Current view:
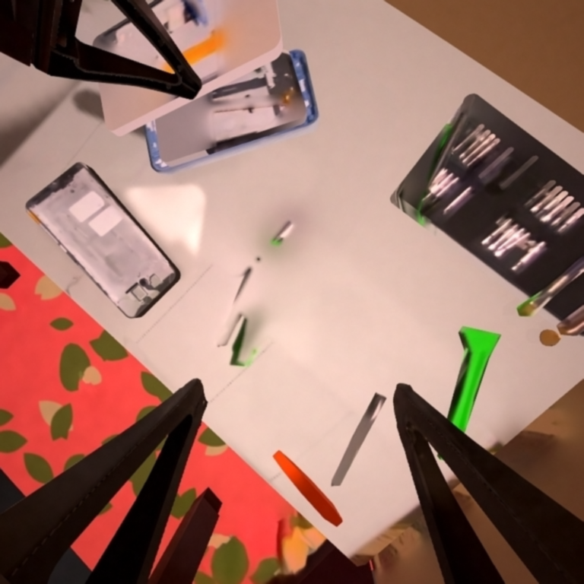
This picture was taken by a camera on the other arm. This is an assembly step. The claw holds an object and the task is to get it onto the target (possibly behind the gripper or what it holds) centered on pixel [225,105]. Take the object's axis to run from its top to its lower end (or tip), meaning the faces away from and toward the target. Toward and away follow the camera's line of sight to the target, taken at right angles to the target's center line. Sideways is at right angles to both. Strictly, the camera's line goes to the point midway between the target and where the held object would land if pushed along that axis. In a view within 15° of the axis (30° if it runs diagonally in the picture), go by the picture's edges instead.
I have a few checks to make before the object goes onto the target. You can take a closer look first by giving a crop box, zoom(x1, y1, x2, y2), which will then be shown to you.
zoom(10, 0, 360, 350)
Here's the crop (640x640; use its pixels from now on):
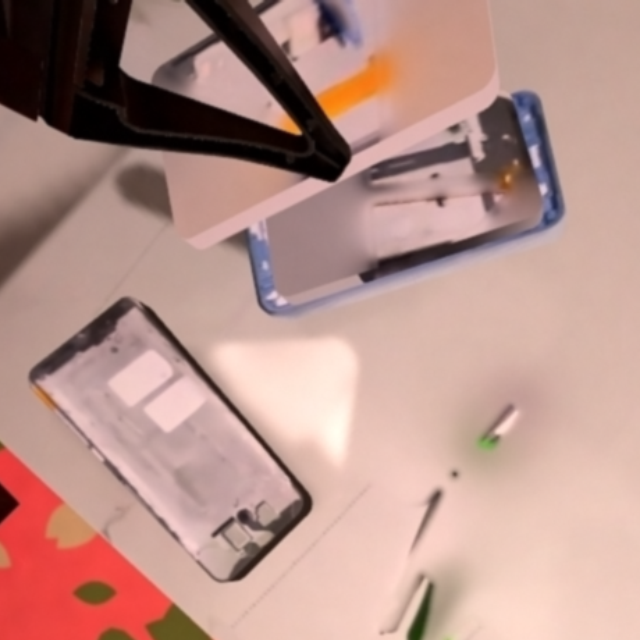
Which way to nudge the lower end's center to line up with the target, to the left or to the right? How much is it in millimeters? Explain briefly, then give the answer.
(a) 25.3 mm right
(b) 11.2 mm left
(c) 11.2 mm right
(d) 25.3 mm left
Lower end at [320, 92], target at [393, 193]
Gap along the axis ≈ 41.7 mm
Pushed straight on, it lands at [368, 190]
Its miss has a component of 21.5 px to the left
Scale that way ≈ 1.92 px/mm
Offset = 21.5 / 1.92 = 11.2 mm
Answer: c
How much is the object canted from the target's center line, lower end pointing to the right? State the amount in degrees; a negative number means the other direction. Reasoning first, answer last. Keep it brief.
Lower end at [320, 92]
10 mm back along its center line: [301, 61]
If it were straight, that would be at [304, 60]
The difference has a component of 3.5 px to the left
At about 2.62 px/mm, that's 3.5 / 2.62 = 1.3 mm
Its top leans asin(1.3 / 10) = 7° that way, so its lower end points to the right
Answer: +7
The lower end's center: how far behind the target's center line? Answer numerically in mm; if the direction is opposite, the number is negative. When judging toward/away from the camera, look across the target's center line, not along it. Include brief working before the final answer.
Lower end at [320, 92], target at [393, 193]
Gap along the axis ≈ 41.7 mm
Pushed straight on, it lands at [368, 190]
Its miss has a component of 13.9 px away from the viewer
Scale that way ≈ 1.8 px/mm
Offset = 13.9 / 1.8 = 7.7 mm
Answer: +7.7
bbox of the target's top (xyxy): [260, 91, 538, 294]
